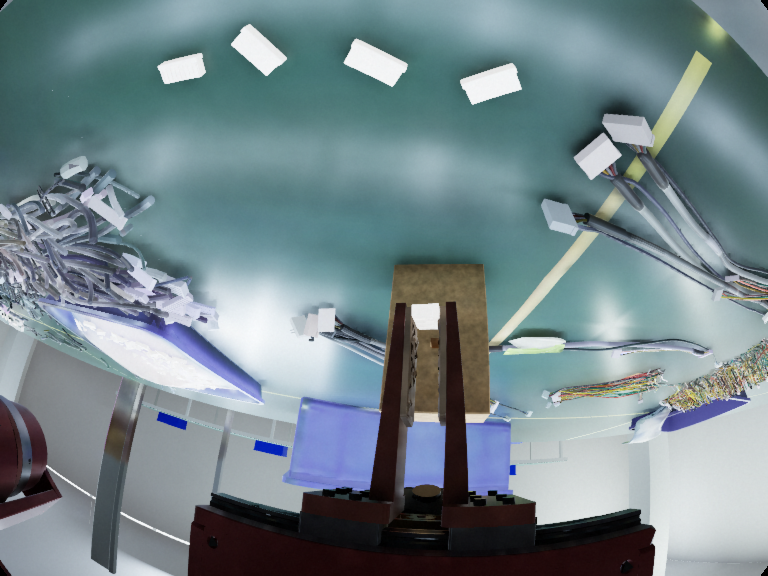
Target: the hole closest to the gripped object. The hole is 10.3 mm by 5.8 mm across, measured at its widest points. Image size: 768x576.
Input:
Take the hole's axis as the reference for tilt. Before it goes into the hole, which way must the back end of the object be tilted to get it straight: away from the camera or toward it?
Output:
The back end must be tilted 13° away from the camera.
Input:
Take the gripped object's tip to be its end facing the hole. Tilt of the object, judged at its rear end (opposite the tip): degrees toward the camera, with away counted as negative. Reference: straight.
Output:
13°
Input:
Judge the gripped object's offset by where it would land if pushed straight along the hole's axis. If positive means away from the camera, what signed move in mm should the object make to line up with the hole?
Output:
+8.1 mm
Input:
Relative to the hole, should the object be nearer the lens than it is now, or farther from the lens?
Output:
Farther
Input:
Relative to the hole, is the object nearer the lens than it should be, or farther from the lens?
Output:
Nearer
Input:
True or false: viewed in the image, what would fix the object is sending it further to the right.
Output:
True
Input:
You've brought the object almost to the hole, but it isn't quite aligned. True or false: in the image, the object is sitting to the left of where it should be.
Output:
True
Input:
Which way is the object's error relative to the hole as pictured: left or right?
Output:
Left
